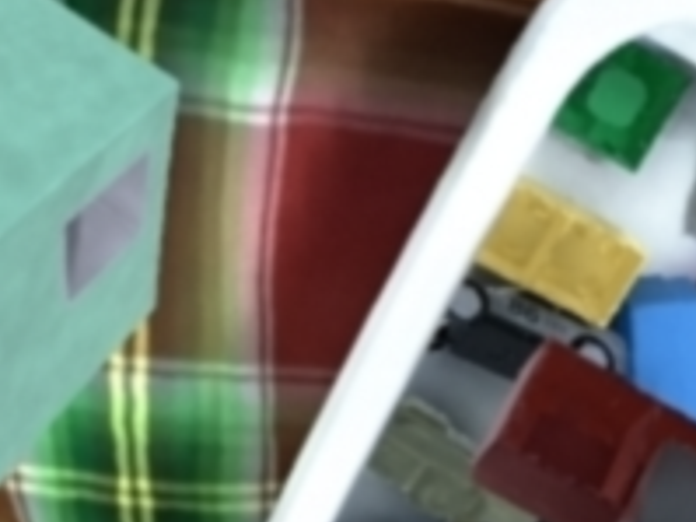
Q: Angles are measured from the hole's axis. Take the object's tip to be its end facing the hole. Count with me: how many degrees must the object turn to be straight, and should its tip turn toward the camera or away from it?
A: 4 degrees, away from the camera.
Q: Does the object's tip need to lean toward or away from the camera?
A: It needs to lean away from the camera.
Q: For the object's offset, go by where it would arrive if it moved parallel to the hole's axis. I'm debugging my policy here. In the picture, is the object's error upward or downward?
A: Upward
